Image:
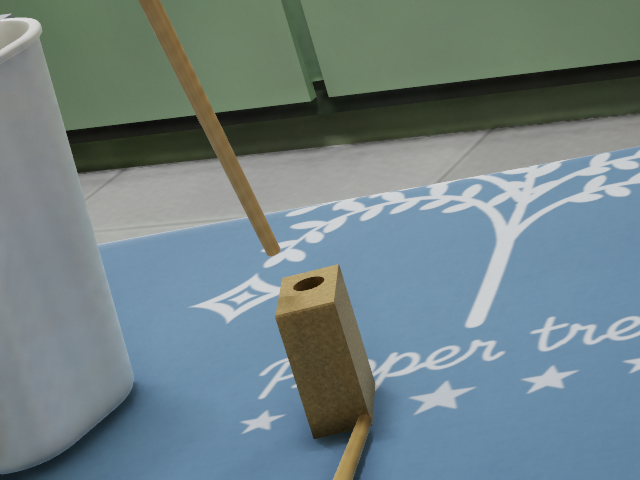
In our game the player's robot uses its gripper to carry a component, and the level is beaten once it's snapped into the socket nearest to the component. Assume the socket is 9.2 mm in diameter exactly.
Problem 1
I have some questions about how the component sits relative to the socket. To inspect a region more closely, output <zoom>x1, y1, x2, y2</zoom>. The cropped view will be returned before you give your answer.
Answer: <zoom>220, 130, 450, 360</zoom>
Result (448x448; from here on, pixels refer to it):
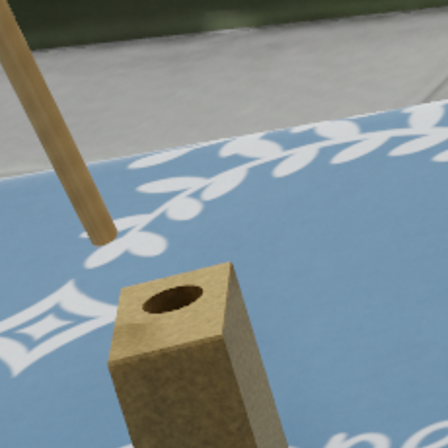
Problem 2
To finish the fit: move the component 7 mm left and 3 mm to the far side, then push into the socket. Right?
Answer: No. That move goes the wrong way. Swing the component's top 8 deg right and 2 deg to the far side, pivoting on its bottom. Move the component 7 mm right and 3 mm to the far side. Then push it straight in.
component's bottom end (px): [106, 240]
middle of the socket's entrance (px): [172, 299]
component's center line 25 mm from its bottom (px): [33, 92]
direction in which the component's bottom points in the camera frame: [0.41, 0.83, 0.37]
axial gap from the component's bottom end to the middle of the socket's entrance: 13 mm
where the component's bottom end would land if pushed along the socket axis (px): [131, 320]
